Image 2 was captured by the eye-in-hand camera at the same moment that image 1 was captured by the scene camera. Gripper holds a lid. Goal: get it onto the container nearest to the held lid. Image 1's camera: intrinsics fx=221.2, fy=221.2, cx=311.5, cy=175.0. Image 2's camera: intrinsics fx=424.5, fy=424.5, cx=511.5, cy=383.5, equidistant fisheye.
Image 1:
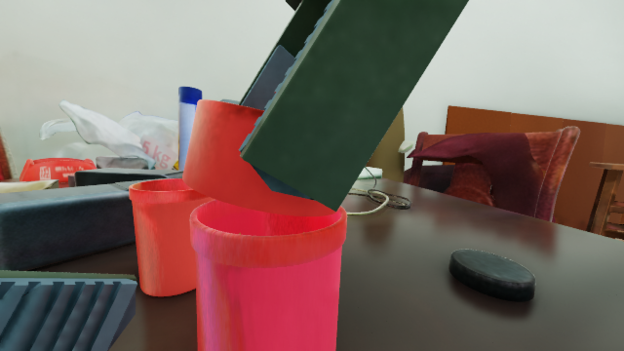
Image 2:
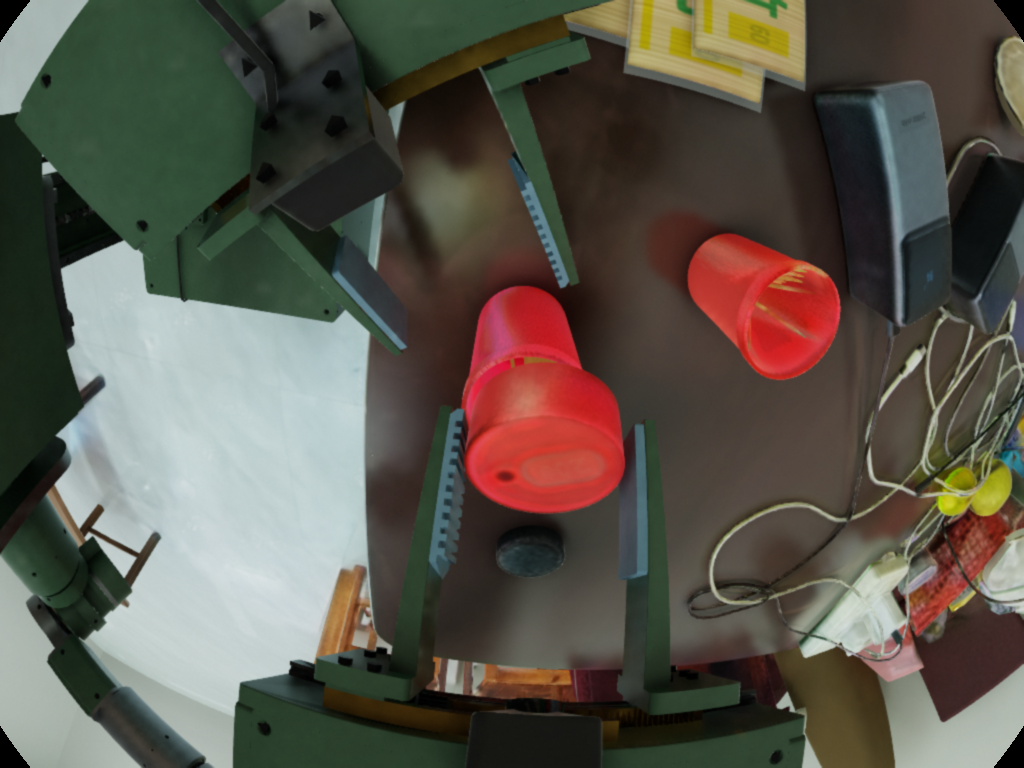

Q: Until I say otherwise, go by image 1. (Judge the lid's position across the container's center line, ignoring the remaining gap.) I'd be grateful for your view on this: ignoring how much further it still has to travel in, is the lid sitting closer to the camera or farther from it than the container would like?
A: farther
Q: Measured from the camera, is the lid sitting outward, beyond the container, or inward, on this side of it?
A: Outward
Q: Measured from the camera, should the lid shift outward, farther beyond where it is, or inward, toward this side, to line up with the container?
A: Inward
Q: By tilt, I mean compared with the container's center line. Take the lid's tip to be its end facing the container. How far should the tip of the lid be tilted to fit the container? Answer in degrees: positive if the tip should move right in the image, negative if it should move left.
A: +11°
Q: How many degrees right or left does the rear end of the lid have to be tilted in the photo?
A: 11° left.
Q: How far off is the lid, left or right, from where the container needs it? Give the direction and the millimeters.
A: 2.1 mm left
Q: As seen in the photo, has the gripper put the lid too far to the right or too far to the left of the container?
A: It has put it too far to the left.
